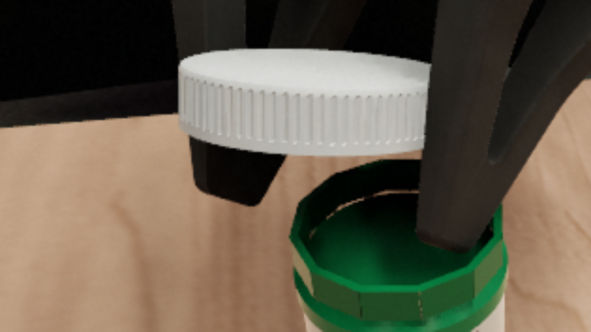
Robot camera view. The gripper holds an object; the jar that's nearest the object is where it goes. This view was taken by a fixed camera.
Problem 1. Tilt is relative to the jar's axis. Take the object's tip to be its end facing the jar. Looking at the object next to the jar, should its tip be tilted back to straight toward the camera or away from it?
Its tip should be tilted back away from the camera.
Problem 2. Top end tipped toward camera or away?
away
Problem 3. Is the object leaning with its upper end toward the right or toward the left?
Its upper end is leaning toward the right.
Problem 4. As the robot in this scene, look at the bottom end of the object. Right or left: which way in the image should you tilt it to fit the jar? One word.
right
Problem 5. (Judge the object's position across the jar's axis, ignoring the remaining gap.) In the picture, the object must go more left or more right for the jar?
More right
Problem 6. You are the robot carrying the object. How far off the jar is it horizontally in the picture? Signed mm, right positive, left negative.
-10.8 mm
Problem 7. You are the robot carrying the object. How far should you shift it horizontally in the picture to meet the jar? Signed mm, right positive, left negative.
+10.8 mm
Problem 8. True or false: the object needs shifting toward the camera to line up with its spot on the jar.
True
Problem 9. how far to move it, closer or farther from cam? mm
closer, 5.7 mm
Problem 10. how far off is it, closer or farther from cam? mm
farther, 5.7 mm
